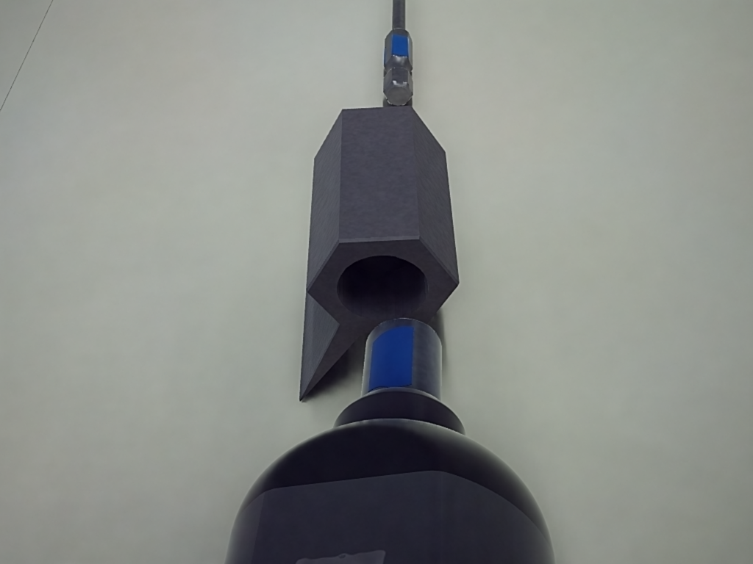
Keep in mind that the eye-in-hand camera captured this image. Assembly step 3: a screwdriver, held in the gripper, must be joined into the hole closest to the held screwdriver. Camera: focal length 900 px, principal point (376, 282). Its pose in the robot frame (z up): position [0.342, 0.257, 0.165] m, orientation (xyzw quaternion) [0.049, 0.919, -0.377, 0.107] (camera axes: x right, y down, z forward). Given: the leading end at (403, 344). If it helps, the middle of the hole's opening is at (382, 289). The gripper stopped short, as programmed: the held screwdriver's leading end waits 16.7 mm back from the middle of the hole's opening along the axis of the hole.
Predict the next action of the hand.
Tilt the screwdriver's back end 3.8° right and 6.6° away from the camera, pivoting on its leading end. Move the screwdriver 3 mm left and 6 mm away from the camera. Then push it straight in.
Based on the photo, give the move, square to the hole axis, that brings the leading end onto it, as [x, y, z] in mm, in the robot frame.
[4.0, 0.0, -5.3]
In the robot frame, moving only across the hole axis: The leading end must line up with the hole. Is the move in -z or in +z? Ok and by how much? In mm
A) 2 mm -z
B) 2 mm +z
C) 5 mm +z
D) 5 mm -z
D
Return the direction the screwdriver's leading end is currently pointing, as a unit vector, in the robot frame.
[-0.04, -0.99, -0.13]
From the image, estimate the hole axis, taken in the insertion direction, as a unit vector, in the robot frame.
[0.00, -1.00, 0.00]
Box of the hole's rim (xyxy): [337, 255, 428, 320]
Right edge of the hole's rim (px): (429, 287)
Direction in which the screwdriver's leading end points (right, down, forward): [0.06, -0.62, 0.78]
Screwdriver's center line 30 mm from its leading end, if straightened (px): (412, 545)
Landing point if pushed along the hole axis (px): (400, 260)
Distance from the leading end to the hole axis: 7 mm
